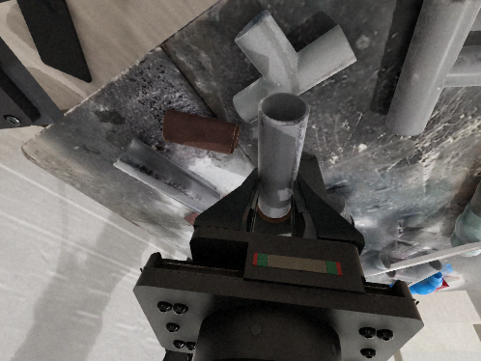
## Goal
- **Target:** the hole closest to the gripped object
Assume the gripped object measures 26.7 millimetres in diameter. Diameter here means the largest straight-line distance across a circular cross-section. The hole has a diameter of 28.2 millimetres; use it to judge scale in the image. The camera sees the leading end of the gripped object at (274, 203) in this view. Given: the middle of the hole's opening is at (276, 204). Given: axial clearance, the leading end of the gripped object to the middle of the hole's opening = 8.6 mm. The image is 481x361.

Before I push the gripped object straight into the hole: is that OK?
Not yet. Swing the gripped object's tail end 13 degrees to the left and 9 degrees away from the viewer, pivoting on its leading end. Shift the gripped object 1 mm to the right and 5 mm away from the viewer. Then slide it straight in.
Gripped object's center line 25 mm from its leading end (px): (276, 185)
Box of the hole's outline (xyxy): [260, 191, 293, 219]
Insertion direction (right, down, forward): [0.25, 0.72, 0.65]
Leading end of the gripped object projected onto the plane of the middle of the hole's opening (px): (276, 209)
